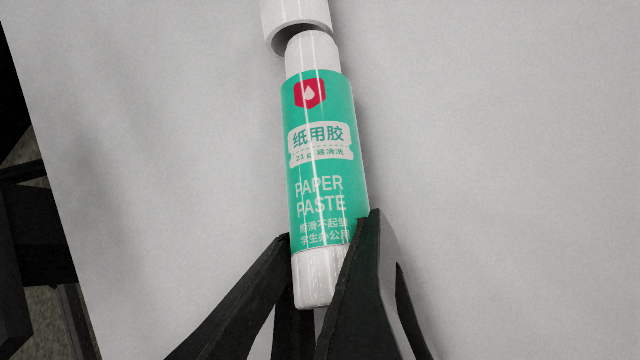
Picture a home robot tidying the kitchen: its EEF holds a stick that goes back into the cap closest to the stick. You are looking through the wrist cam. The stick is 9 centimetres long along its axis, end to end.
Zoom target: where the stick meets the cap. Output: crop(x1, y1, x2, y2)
crop(160, 0, 460, 300)
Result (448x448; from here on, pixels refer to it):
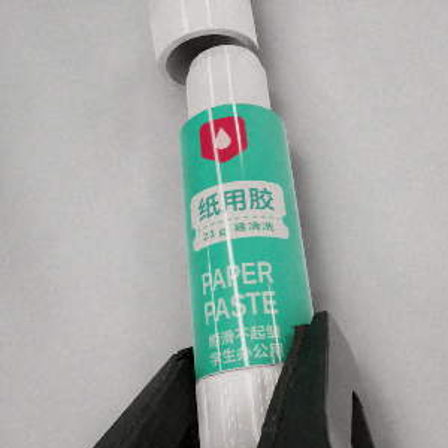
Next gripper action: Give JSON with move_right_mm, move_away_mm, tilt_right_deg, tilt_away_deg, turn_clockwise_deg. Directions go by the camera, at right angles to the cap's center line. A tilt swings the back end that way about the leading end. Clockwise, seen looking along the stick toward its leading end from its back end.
{"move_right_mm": -3.7, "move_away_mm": -0.5, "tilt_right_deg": 3, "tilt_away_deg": 6, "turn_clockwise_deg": 0}
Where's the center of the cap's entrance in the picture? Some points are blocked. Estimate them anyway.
[208, 63]
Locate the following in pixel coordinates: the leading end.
[225, 71]
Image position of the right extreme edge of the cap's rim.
[250, 56]
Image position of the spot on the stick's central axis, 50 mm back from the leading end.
[245, 259]
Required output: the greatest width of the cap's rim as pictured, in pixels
85 px
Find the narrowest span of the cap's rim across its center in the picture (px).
52 px
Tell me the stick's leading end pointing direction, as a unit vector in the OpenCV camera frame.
[-0.10, -0.93, 0.36]
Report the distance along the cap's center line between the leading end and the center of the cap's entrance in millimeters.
3 mm
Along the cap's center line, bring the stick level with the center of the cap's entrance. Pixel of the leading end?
[223, 62]
